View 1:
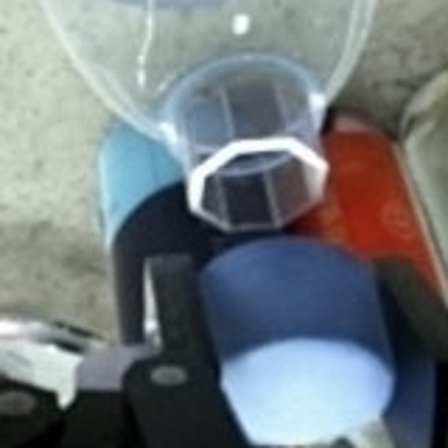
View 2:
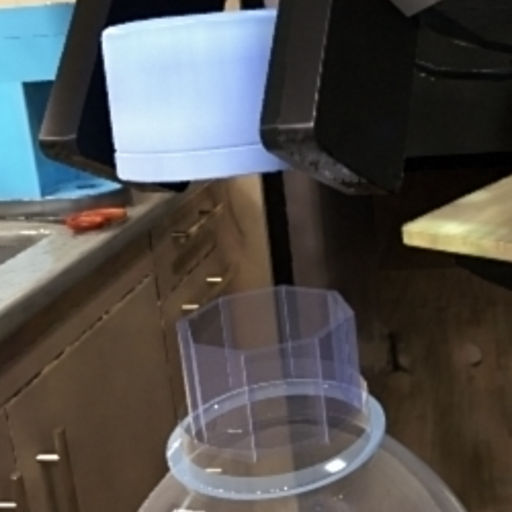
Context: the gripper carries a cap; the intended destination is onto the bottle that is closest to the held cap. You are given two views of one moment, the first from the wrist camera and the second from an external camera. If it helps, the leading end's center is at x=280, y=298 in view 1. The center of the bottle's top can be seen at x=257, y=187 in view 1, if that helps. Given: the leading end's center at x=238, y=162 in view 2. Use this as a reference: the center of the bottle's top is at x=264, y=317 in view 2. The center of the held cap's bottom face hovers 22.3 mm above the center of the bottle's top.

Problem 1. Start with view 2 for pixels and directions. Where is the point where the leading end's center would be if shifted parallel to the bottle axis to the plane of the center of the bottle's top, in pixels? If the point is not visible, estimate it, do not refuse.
x=257, y=321
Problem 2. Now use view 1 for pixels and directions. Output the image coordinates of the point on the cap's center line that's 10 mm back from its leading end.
x=288, y=349
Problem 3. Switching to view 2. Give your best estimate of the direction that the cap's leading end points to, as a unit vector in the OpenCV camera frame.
[0.10, 0.99, 0.13]
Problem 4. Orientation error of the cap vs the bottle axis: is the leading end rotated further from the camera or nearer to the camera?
Nearer
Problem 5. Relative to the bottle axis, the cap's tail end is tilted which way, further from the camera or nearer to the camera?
Further
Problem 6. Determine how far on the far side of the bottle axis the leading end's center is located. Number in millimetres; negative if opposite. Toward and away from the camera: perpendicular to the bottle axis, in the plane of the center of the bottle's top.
-1
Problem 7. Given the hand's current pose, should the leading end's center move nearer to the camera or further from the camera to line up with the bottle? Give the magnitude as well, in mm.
Further, 1 mm
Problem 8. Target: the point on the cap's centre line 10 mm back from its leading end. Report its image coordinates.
x=229, y=86
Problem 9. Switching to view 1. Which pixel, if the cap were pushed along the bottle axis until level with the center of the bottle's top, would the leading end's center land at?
x=256, y=194
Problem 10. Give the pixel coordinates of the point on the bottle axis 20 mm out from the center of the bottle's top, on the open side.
x=278, y=280
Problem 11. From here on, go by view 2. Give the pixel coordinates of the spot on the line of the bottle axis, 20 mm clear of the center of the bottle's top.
x=248, y=176
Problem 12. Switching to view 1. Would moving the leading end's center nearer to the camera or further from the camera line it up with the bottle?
Nearer
